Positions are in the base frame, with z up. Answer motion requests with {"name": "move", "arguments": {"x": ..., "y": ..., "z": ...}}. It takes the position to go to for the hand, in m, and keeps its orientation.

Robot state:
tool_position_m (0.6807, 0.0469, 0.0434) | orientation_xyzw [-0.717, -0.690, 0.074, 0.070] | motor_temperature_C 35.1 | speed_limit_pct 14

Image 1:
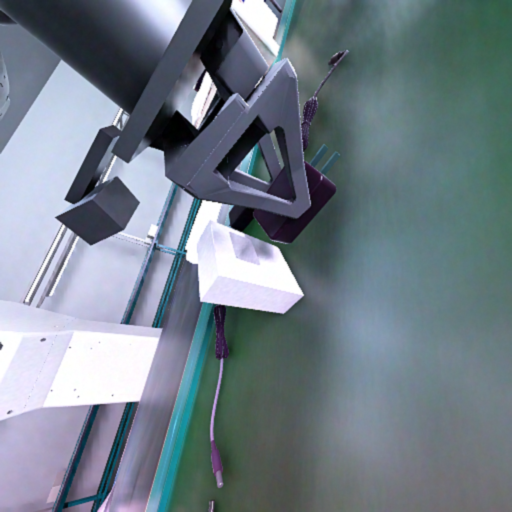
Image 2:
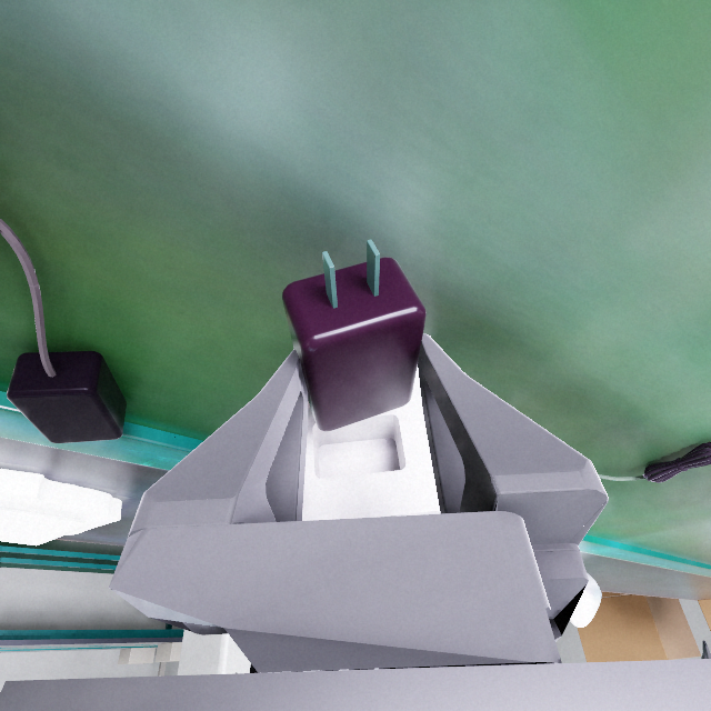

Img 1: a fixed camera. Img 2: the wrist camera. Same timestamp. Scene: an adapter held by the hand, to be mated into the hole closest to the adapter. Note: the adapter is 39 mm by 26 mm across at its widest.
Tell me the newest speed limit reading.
14%
